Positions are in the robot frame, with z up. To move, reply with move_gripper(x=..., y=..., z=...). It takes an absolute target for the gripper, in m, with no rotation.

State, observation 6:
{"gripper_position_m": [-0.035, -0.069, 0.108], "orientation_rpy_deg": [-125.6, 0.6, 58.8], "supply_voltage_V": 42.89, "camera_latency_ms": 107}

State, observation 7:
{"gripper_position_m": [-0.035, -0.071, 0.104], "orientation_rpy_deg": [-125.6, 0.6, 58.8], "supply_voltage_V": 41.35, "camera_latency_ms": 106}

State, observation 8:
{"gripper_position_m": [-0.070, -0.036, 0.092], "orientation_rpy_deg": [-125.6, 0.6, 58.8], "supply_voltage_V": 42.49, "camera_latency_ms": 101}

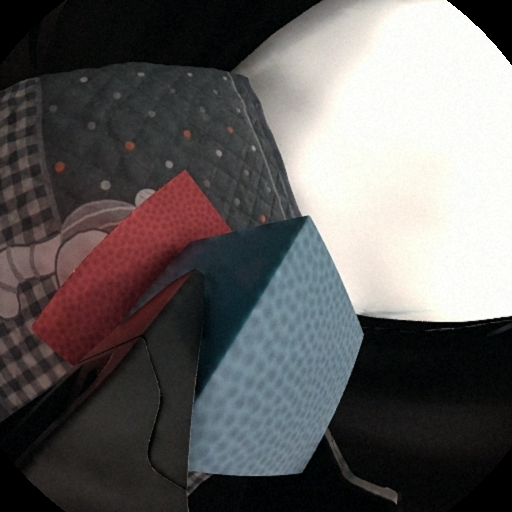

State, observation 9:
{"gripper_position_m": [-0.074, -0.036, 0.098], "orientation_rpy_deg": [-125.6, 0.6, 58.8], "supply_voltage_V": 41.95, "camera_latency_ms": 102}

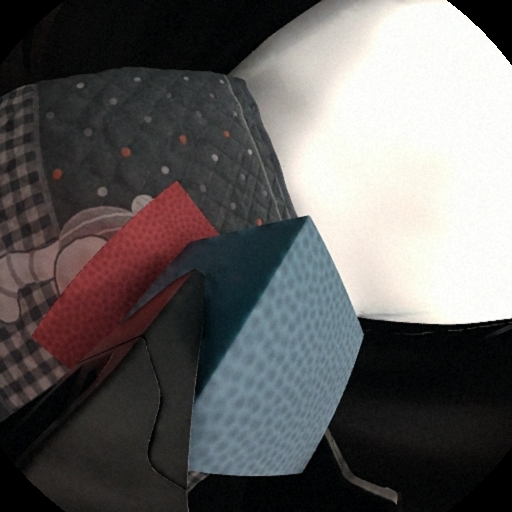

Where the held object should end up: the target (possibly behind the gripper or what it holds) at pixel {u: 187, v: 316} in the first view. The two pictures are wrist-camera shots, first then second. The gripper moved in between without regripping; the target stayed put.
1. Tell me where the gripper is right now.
[-0.074, -0.036, 0.098]
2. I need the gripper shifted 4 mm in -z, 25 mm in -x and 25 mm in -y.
move_gripper(x=-0.099, y=-0.061, z=0.094)
